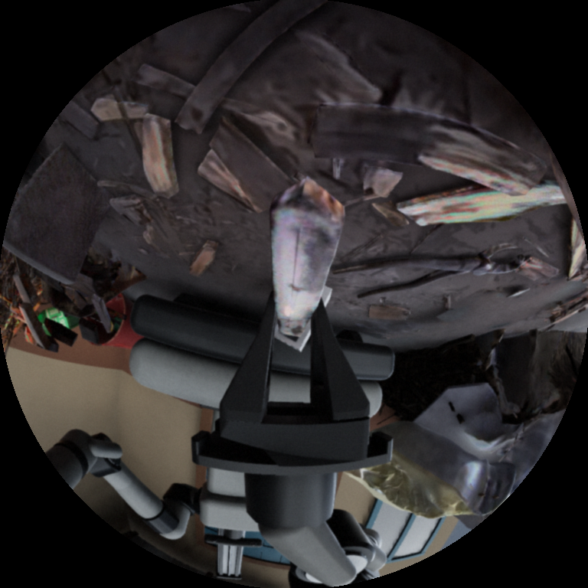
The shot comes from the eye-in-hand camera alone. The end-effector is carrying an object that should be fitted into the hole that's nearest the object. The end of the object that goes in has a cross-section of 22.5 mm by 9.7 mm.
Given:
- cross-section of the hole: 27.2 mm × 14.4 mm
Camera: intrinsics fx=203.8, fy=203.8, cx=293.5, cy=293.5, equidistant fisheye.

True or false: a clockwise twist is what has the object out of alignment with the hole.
False
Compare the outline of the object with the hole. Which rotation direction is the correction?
Clockwise
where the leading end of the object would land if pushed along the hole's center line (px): [291, 332]
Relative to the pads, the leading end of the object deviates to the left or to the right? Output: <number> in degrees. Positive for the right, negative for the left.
2
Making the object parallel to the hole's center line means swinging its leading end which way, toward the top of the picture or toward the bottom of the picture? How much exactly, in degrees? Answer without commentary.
2 degrees up
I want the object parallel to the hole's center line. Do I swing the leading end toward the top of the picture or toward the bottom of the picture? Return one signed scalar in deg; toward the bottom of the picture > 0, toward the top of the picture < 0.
-2
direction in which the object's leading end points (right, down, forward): [-0.05, 0.38, 0.92]
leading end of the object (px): [290, 331]
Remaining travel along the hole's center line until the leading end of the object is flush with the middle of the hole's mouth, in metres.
Can't tell exactly when looking along the axis: roughly 0.0030 to 0.0260 m. A look from the side would settle it.
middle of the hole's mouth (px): [288, 330]
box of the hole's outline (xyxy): [273, 319, 302, 342]
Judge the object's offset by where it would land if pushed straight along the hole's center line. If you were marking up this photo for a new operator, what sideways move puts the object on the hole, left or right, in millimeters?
Left, 3.7 mm
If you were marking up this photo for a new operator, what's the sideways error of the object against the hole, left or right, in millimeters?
Right, 3.7 mm
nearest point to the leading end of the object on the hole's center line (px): [286, 328]
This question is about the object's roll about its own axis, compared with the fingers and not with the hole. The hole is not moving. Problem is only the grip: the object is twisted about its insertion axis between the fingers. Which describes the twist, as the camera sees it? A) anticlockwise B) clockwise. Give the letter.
B
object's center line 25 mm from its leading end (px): [291, 325]
